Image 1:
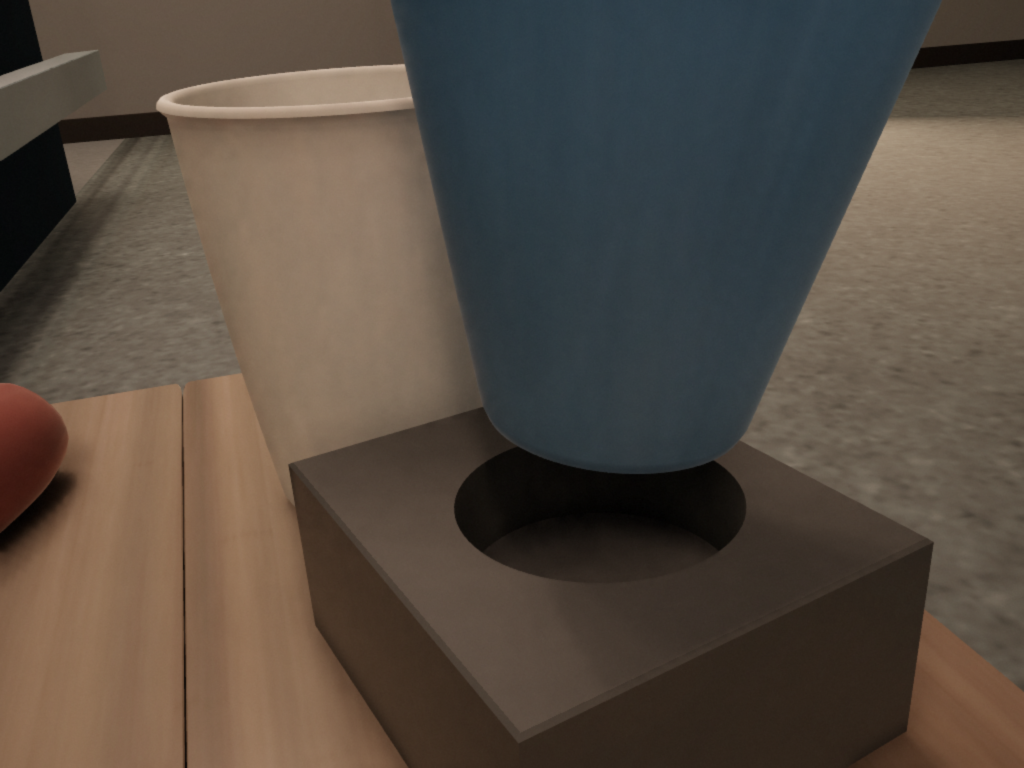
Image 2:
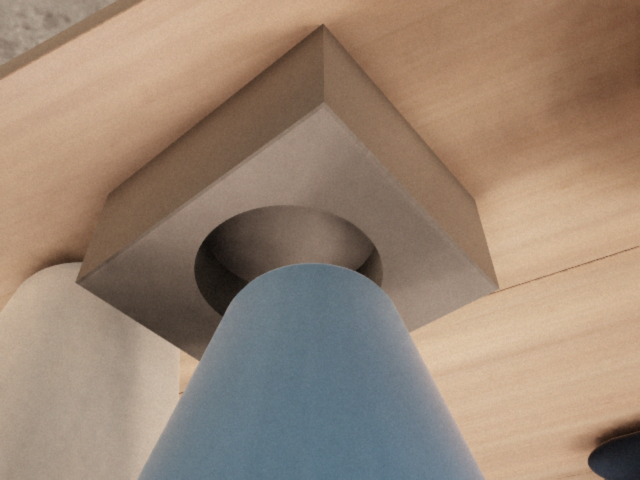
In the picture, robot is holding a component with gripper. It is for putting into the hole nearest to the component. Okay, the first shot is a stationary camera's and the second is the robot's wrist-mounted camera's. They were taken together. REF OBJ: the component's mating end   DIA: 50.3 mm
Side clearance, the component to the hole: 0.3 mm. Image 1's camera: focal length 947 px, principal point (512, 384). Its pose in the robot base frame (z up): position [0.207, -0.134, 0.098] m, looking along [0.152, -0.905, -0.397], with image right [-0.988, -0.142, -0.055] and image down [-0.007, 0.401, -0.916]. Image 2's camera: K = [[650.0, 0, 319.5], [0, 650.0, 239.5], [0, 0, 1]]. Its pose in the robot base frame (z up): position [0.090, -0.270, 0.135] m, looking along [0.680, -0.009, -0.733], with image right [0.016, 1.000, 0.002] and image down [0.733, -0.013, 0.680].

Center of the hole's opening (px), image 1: (598, 497)
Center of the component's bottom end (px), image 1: (612, 414)
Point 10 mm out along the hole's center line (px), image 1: (596, 447)
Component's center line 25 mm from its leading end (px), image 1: (626, 266)
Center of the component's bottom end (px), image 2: (312, 324)
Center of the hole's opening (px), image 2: (288, 277)
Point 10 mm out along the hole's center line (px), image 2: (287, 305)
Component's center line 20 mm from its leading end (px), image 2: (312, 389)
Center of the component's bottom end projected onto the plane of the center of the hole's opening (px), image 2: (312, 268)
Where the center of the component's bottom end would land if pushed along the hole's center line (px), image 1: (614, 517)
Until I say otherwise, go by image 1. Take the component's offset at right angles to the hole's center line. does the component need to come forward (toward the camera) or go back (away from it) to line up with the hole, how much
back, 6.6 mm
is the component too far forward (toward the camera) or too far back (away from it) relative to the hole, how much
too far forward, 6.6 mm
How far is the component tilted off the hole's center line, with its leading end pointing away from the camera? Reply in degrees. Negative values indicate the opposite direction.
+1
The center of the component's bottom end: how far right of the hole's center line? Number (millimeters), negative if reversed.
+2.7
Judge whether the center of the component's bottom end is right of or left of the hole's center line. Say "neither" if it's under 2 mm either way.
Right
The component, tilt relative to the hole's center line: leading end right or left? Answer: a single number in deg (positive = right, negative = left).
-5
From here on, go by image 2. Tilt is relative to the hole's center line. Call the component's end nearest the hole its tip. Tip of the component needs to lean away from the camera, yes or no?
No
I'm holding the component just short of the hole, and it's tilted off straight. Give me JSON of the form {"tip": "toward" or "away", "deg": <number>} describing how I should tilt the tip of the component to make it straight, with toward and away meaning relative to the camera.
{"tip": "toward", "deg": 5}
